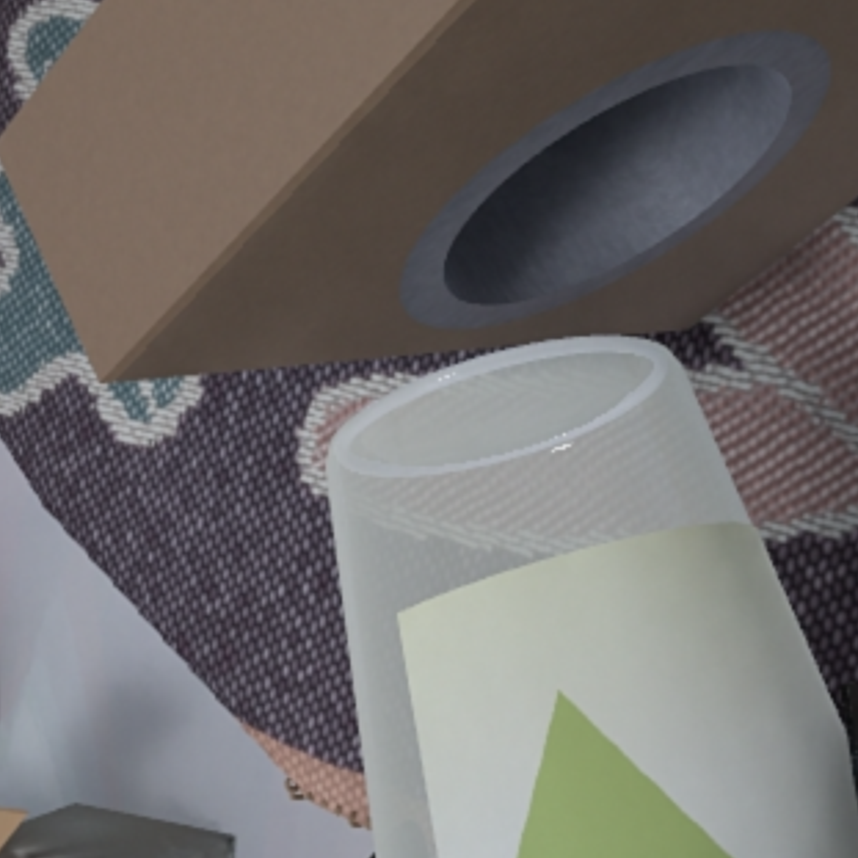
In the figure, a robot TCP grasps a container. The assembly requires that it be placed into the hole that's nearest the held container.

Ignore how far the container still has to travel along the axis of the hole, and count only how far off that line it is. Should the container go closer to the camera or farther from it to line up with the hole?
Closer
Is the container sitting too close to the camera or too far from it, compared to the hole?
Too far
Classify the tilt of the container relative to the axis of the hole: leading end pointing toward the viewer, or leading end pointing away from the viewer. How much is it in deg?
Away, 3°
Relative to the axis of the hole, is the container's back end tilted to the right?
No
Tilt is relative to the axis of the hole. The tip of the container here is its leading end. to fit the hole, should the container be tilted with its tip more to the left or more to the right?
left
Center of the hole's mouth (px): x=620, y=193
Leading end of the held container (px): x=496, y=403
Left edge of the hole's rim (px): x=449, y=292
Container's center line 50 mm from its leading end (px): x=593, y=727
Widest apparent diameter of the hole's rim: 399 px
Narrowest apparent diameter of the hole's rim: 141 px
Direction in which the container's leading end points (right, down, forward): [-0.30, -0.89, 0.34]
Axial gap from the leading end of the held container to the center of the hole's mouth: 18 mm
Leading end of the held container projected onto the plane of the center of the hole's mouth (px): x=443, y=305
